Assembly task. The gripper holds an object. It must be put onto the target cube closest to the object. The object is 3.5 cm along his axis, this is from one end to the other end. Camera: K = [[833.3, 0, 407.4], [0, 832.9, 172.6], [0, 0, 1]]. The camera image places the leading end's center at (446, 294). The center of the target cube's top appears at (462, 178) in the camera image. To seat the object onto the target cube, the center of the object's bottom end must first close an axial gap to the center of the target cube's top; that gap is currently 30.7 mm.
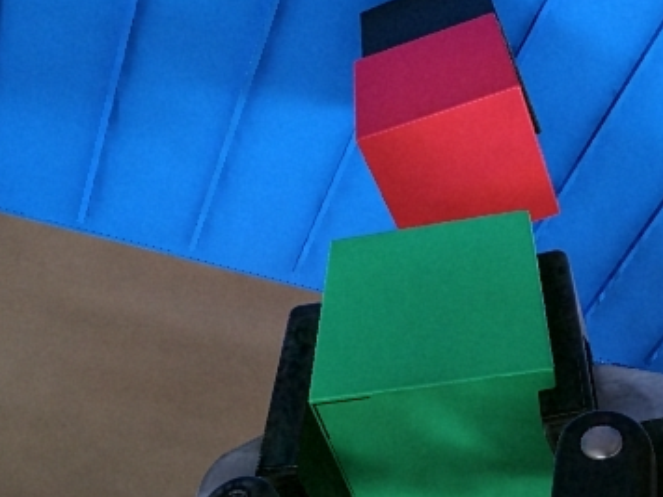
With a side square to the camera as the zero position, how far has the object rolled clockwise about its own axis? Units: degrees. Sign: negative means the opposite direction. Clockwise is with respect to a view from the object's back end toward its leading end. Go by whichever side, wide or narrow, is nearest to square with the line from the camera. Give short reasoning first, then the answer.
Across its leading end, its midline runs from (355, 308) to (541, 280)
Square to the camera, that would run from (352, 296) to (541, 292)
So it's rolled about 10° anticlockwise
So: -10
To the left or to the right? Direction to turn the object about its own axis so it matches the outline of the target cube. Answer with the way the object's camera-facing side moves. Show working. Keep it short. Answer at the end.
Across its leading end, its midline runs from (355, 308) to (541, 280)
Matched to the target cube, that would run from (358, 315) to (539, 272)
So it's rolled about 7° to the right
So: left
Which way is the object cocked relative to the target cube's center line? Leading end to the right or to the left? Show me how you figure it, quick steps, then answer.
Leading end at (446, 294)
30 mm back along its center line: (450, 431)
If it were straight, that would be at (466, 427)
The difference has a component of 16.7 px to the left
At about 6.38 px/mm, that's 16.7 / 6.38 = 2.6 mm
Its back end leans asin(2.6 / 30) = 5° that way, so its leading end points to the right
So: right
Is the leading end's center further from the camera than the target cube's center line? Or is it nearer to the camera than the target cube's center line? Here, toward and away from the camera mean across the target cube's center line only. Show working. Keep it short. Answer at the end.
Leading end at (446, 294), target cube at (462, 178)
Gap along the axis ≈ 30.7 mm
Pushed straight on, it lands at (431, 196)
Its miss has a component of 11.9 px further from the camera
Scale that way ≈ 3.75 px/mm
Offset = 11.9 / 3.75 = 3.2 mm
So: further
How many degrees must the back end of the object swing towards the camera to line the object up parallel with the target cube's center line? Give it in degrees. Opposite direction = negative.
1
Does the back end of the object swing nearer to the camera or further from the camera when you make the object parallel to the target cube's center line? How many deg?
1° nearer
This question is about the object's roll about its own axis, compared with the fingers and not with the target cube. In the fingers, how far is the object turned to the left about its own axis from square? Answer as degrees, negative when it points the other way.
-7
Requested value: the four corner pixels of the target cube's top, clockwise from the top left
(354, 140), (520, 83), (562, 214), (411, 261)
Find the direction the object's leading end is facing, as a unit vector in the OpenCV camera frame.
[0.02, -0.60, 0.80]
